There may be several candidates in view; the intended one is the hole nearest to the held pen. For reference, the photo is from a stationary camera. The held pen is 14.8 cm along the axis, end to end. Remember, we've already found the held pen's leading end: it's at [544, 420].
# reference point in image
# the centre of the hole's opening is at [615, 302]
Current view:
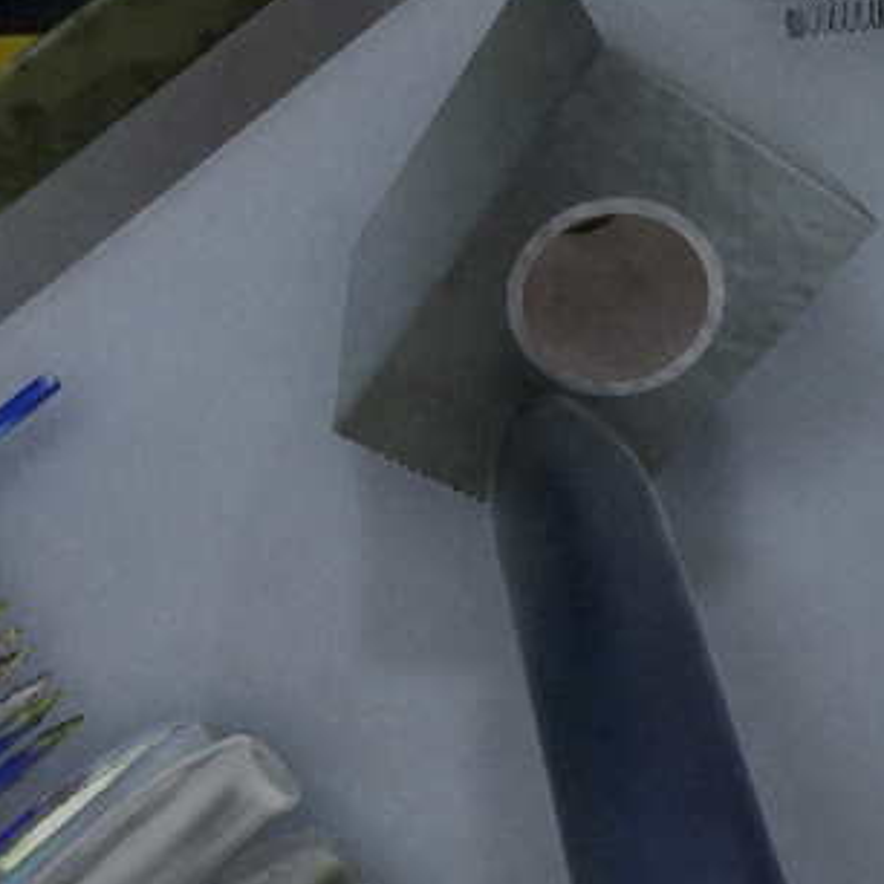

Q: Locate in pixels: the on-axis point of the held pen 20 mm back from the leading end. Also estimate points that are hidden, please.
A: [595, 593]
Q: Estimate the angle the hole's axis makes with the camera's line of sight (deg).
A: 29.8
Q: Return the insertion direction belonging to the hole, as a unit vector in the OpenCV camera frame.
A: [-0.04, -0.54, 0.84]
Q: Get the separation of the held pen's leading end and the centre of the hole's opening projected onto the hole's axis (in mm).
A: 3
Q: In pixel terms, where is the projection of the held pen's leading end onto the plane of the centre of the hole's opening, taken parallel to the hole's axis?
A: [540, 399]
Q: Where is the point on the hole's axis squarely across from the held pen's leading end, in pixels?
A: [622, 321]
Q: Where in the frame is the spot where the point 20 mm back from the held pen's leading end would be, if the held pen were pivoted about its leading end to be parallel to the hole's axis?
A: [574, 579]
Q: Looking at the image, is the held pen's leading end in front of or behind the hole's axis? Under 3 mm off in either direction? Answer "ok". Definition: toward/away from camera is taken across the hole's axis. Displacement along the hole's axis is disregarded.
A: Behind
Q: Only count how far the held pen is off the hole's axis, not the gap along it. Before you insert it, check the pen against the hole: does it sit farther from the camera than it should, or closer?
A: Farther
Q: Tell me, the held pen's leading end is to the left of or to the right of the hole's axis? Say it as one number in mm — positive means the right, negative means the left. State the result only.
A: -8
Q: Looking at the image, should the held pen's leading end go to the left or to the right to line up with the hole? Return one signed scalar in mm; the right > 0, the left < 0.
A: 8
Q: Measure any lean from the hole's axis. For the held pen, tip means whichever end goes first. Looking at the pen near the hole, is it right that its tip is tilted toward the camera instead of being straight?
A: Yes
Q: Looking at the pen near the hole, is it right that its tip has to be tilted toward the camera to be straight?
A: No
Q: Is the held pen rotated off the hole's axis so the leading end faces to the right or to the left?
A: Left
